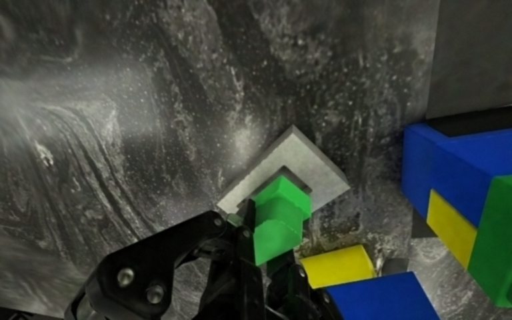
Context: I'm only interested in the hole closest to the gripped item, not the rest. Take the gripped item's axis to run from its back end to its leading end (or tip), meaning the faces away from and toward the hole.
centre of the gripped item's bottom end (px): (270,206)
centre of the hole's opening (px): (271,198)
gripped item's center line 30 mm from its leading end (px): (263,235)
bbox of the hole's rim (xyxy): [235, 164, 313, 227]
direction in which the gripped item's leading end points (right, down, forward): [0.24, -0.51, 0.83]
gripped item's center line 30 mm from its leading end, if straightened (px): (265,233)
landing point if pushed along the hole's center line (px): (272,197)

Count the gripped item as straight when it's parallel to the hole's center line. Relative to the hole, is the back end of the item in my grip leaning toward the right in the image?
No

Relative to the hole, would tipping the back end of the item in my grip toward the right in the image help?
Yes

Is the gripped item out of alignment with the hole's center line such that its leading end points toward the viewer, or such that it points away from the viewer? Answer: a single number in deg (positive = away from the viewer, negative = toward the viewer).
-5

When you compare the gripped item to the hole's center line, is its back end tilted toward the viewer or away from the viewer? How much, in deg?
away, 5°

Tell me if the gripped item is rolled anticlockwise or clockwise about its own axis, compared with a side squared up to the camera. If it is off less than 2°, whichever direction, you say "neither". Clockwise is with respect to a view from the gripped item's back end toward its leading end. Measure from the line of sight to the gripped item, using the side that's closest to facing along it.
clockwise

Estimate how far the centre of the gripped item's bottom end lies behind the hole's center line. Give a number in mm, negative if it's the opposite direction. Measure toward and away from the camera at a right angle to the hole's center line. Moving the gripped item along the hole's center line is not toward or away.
-2.2

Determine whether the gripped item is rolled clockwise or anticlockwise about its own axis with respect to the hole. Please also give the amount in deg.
anticlockwise, 2°
